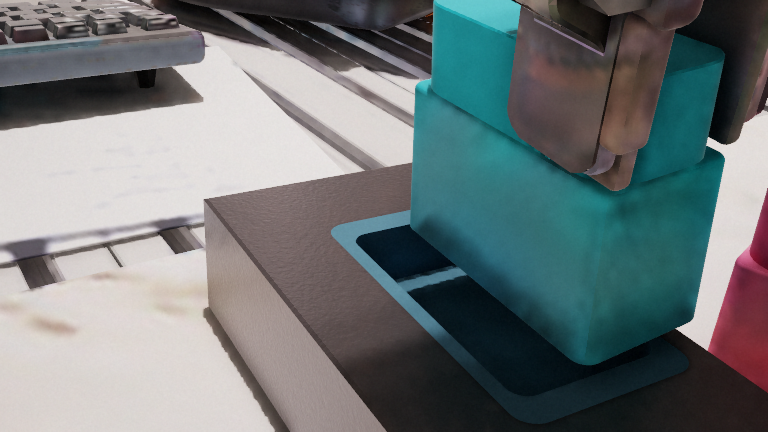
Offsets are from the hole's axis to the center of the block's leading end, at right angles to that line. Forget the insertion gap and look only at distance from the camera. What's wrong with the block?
Too far from the camera.
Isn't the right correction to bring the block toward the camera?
Yes
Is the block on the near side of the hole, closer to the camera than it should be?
No
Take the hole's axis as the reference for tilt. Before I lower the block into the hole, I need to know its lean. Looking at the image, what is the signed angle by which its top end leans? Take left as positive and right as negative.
3°
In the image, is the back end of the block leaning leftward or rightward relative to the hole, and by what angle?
Leftward, 3°
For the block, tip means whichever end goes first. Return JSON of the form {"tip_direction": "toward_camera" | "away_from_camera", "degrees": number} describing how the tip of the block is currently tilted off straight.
{"tip_direction": "away_from_camera", "degrees": 4}
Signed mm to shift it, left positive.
10.1 mm
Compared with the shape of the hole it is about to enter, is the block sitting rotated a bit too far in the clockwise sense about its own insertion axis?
No
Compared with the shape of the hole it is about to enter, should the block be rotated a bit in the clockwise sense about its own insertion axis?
Yes
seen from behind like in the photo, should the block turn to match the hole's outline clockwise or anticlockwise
clockwise
